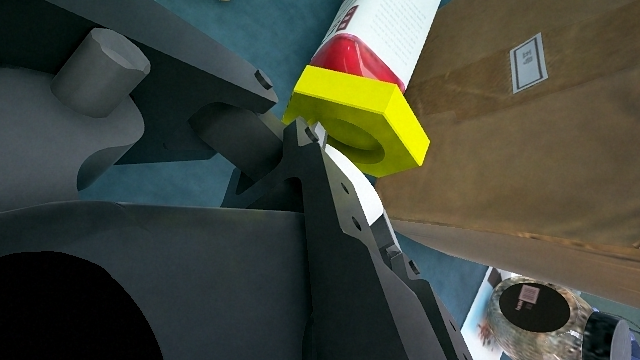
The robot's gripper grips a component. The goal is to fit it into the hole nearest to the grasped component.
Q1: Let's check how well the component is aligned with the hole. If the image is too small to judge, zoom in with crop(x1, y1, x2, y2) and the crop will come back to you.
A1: crop(280, 60, 490, 270)
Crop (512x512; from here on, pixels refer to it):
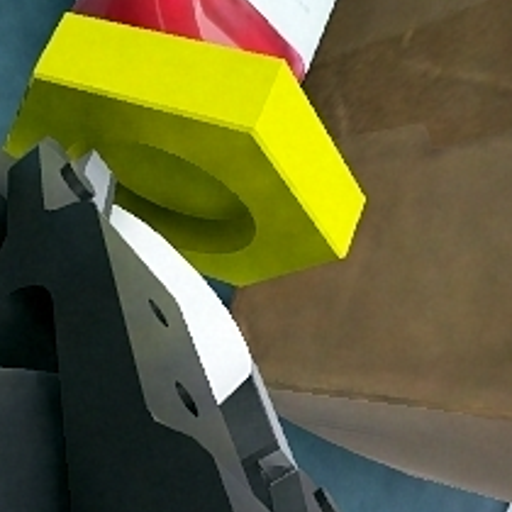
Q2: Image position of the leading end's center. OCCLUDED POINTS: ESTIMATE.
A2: (163, 292)
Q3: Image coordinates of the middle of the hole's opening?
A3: (156, 202)
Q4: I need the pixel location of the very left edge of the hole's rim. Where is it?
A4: (63, 161)
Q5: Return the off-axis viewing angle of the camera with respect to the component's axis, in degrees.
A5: 74°
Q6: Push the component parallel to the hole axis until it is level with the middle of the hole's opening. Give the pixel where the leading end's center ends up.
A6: (205, 195)
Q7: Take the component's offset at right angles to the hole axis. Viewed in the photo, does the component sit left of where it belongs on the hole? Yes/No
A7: No
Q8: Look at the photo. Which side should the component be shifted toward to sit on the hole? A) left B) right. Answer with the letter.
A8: A
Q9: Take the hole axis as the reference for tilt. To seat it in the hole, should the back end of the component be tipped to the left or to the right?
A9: right
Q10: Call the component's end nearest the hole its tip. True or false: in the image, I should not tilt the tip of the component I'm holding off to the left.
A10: False
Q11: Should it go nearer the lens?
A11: No
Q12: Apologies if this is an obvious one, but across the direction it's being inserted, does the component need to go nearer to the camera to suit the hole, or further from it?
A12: further
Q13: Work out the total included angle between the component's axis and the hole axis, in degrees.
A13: 23°
